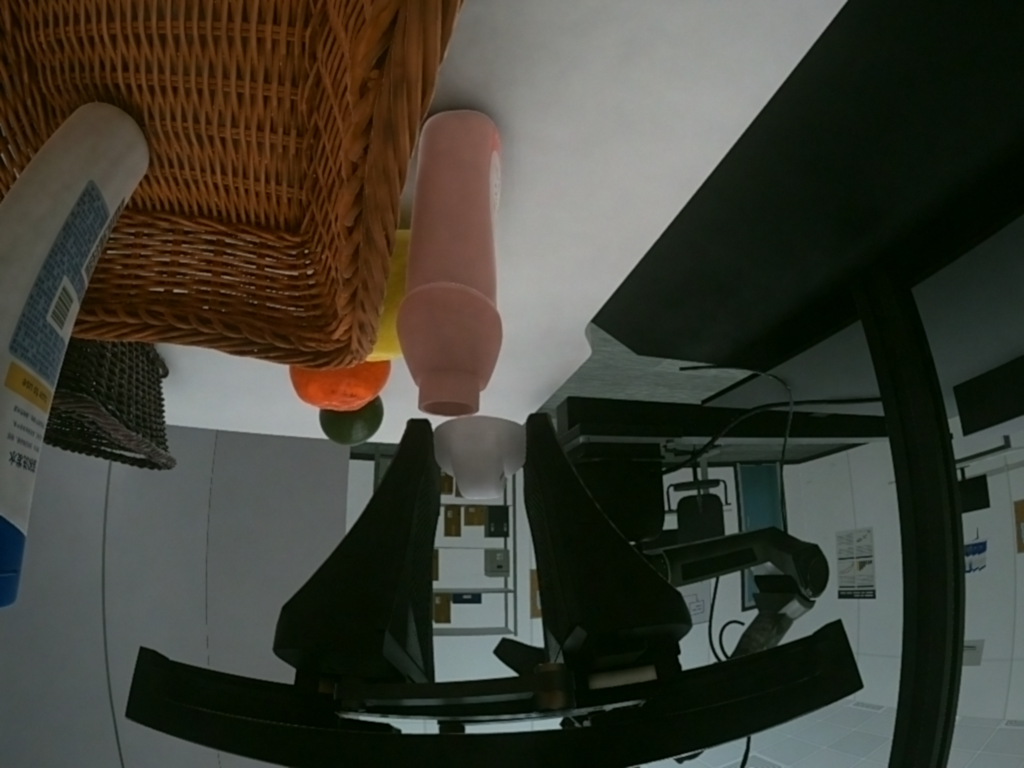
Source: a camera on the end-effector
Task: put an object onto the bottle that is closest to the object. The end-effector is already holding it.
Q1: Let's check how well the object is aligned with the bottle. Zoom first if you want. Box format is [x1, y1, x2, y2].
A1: [330, 330, 570, 570]
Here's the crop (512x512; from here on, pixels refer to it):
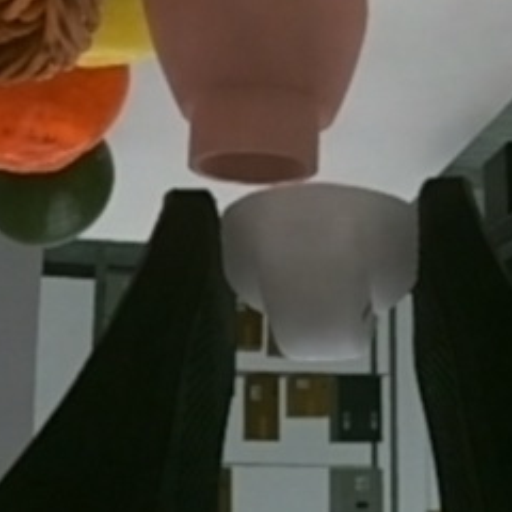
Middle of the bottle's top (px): (253, 168)
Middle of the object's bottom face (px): (321, 220)
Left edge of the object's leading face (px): (220, 217)
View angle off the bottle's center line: 74 degrees
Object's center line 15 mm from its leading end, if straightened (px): (321, 327)
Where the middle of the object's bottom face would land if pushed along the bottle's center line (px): (322, 164)

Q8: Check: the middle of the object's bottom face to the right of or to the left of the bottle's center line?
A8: Right

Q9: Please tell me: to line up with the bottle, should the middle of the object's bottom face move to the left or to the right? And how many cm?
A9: Left, 0.98 cm

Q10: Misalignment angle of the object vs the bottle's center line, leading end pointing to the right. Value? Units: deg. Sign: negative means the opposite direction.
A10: 0

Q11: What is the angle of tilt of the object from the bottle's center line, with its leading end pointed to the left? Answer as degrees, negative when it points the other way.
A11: 0

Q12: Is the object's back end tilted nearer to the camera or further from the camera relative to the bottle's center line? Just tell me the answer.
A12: Nearer

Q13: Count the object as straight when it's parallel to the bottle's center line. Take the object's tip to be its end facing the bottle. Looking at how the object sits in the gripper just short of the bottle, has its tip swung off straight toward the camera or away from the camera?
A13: Its tip has swung 9° away from the camera.

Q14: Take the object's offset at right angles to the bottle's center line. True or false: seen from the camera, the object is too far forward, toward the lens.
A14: True

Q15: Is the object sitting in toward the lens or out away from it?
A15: in
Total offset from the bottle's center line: 1.03 cm
